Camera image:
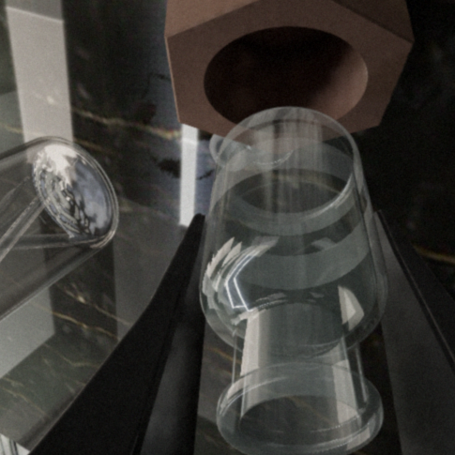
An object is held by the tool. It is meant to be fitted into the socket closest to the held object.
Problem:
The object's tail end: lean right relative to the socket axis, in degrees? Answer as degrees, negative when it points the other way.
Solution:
0
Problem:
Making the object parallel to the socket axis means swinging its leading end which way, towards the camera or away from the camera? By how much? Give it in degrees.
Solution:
Towards, 22°
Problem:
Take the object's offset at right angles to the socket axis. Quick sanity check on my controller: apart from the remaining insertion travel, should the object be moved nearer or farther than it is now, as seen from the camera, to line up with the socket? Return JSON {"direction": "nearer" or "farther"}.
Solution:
{"direction": "nearer"}
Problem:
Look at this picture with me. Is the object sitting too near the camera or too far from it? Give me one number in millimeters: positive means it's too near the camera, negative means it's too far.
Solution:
-25 mm
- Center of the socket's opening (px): (285, 87)
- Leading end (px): (287, 163)
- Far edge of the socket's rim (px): (287, 133)
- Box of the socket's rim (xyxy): [203, 26, 367, 133]
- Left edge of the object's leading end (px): (219, 167)
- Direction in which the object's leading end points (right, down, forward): [-0.01, -0.62, 0.79]
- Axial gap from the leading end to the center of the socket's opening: 10 mm
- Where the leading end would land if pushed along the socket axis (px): (286, 137)
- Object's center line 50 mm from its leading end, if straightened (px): (296, 327)
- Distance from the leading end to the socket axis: 25 mm
